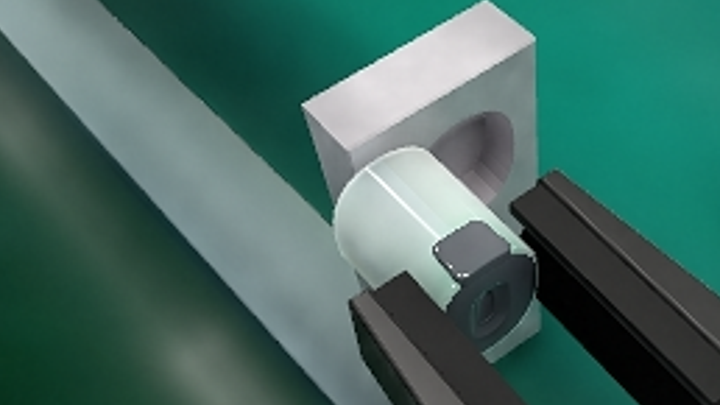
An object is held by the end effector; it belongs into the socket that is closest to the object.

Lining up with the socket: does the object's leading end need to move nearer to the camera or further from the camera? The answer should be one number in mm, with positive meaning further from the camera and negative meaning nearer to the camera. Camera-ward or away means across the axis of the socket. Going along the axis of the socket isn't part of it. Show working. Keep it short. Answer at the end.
Leading end at [388, 208], socket at [465, 172]
Gap along the axis ≈ 0.3 mm
Pushed straight in, it lands at [387, 207]
Its miss has a component of 33.1 px nearer to the camera
Scale that way ≈ 2.75 px/mm
Offset = 33.1 / 2.75 = 12.0 mm
So: +12.0

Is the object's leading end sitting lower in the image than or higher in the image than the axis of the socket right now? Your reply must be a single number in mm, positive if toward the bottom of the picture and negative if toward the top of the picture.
+17.3

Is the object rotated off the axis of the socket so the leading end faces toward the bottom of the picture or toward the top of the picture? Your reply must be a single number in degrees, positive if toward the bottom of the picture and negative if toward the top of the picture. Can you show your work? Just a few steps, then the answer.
Leading end at [388, 208]
30 mm back along its center line: [473, 294]
If it were straight, that would be at [471, 295]
The difference has a component of 2.4 px toward the top of the picture
At about 5.04 px/mm, that's 2.4 / 5.04 = 0.5 mm
Its tail end leans asin(0.5 / 30) = 1° that way, so its leading end points toward the bottom of the picture
So: +1

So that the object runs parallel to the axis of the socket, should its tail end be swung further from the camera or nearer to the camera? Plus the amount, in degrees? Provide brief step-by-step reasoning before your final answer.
Leading end at [388, 208]
30 mm back along its center line: [473, 294]
If it were straight, that would be at [471, 295]
The difference has a component of 0.2 px further from the camera
At about 2.51 px/mm, that's 0.2 / 2.51 = 0.1 mm
Its tail end leans asin(0.1 / 30) = 0° that way
So: 0°
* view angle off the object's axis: 52°
